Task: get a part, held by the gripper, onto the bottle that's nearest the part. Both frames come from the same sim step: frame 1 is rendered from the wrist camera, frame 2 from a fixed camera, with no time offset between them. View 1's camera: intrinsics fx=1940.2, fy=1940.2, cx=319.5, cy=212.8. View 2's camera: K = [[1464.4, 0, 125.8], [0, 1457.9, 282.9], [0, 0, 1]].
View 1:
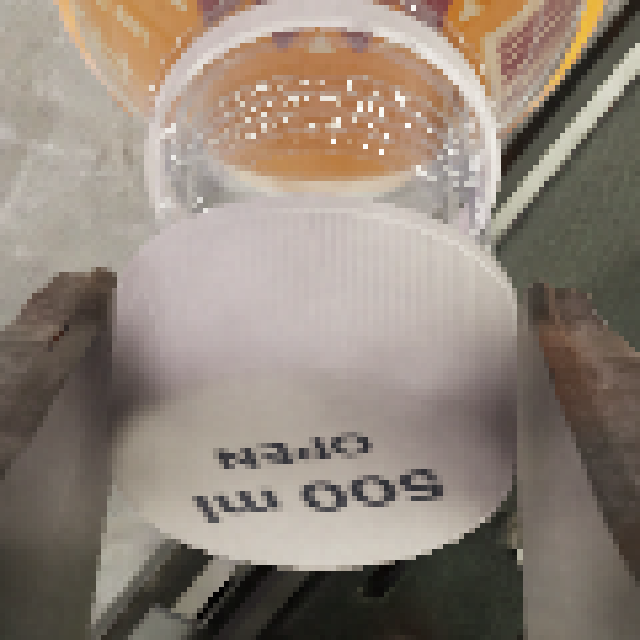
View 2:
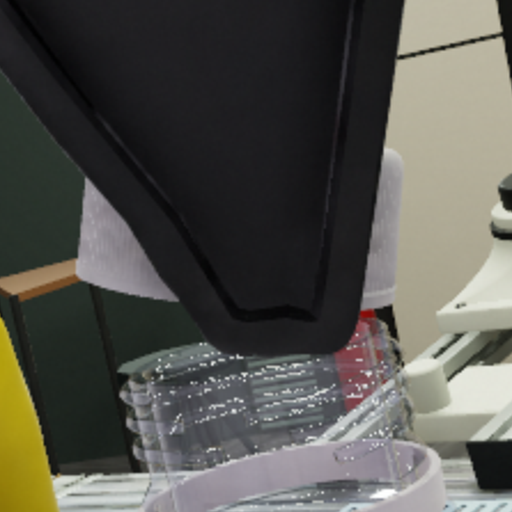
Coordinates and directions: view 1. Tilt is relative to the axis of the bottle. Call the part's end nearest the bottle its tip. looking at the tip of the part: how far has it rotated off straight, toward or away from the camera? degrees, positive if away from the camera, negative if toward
-17°

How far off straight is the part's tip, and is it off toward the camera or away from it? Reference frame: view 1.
17°, toward the camera

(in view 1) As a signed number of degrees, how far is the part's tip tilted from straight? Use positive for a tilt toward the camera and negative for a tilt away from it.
+17°
